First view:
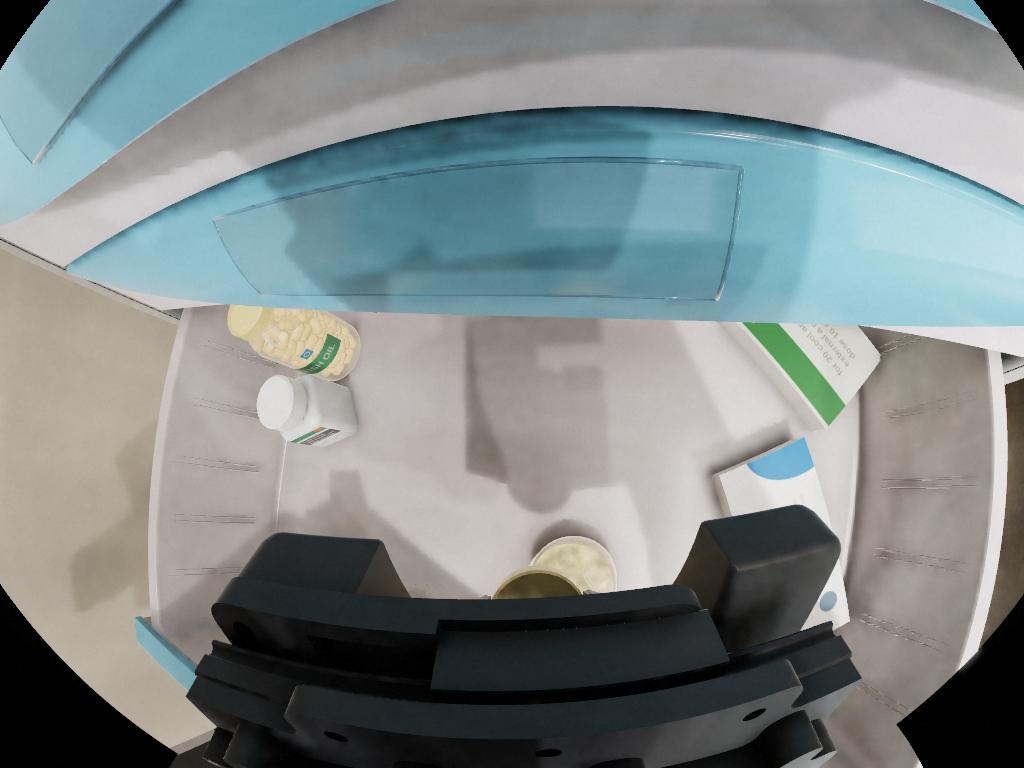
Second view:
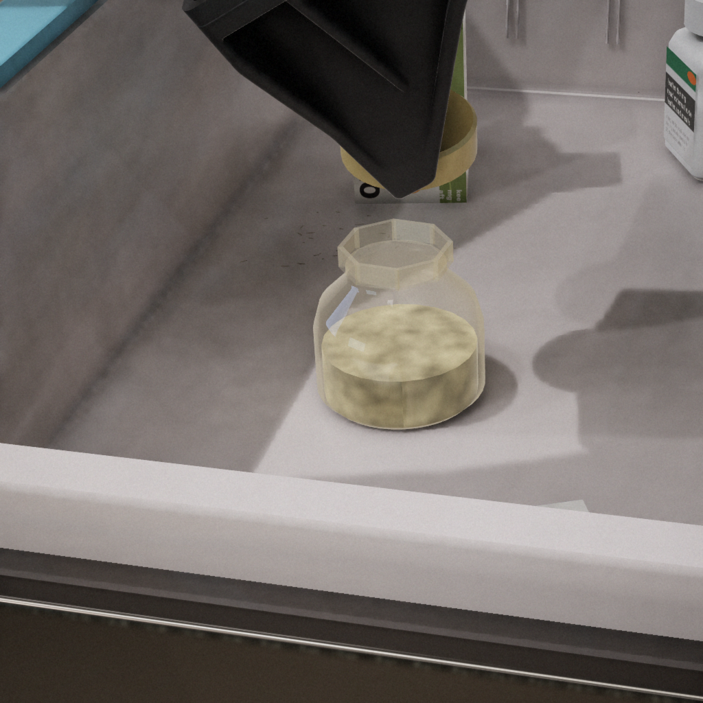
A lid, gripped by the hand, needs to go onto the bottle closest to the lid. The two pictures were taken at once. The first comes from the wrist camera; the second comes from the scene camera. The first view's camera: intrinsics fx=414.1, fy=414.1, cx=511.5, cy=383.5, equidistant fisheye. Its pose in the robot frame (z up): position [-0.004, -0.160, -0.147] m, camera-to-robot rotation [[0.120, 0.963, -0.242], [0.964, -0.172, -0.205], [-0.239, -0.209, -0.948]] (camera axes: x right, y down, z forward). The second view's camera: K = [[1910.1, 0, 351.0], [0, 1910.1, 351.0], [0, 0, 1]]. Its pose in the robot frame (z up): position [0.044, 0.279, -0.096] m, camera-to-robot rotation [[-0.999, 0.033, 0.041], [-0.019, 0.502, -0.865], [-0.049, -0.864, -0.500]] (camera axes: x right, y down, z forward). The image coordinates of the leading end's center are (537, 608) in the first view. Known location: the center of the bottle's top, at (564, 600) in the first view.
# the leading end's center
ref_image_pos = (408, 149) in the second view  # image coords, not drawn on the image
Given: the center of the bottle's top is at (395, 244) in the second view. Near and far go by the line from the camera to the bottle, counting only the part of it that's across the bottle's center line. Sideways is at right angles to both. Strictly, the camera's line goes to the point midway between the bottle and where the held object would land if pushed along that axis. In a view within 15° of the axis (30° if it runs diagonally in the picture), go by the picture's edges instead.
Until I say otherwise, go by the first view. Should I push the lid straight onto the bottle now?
Not yet. Tilt the lid's back end 10° left and 6° away from the camera, pivoting on its leading end. Shift the lid 9 mm right. Then slide it straight on.
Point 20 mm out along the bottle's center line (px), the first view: (558, 614)
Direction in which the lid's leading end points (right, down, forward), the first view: [0.03, 0.24, 0.97]
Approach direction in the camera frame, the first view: [0.24, 0.21, 0.95]
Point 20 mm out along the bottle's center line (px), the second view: (392, 177)
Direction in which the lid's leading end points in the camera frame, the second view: [0.05, 0.74, 0.67]
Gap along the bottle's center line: 25 mm
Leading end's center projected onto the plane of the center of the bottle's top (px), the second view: (412, 231)
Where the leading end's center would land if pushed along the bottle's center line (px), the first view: (547, 592)
